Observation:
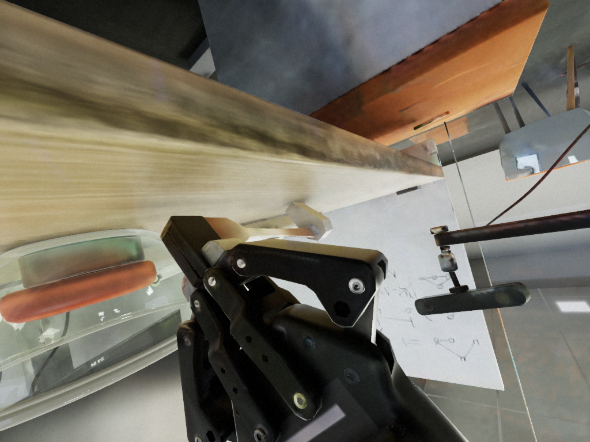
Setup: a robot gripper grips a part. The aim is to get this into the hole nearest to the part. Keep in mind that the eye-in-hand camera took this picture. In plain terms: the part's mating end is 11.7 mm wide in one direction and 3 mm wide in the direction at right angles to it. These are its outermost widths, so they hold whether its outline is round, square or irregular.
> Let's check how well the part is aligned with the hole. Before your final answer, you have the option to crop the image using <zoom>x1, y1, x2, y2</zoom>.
<zoom>270, 180, 370, 280</zoom>
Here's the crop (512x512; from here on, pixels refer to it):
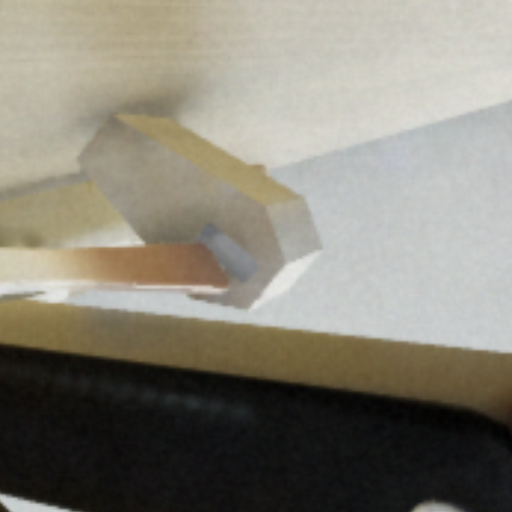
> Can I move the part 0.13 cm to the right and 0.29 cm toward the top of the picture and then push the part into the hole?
No. Swing the part's tail end 13° to the right and 4° toward the bottom of the picture, pivoting on its leading end. Roll it 15° anticlockwise, as seen from its tail end. Then make that move, and push it straight in.
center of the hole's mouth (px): (226, 252)
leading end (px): (215, 267)
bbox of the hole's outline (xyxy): [193, 220, 261, 284]
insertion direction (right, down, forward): [0.30, -0.04, 0.95]
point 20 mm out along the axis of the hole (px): (203, 260)
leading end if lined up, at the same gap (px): (222, 254)
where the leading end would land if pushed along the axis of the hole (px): (220, 266)
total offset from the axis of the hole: 0.32 cm
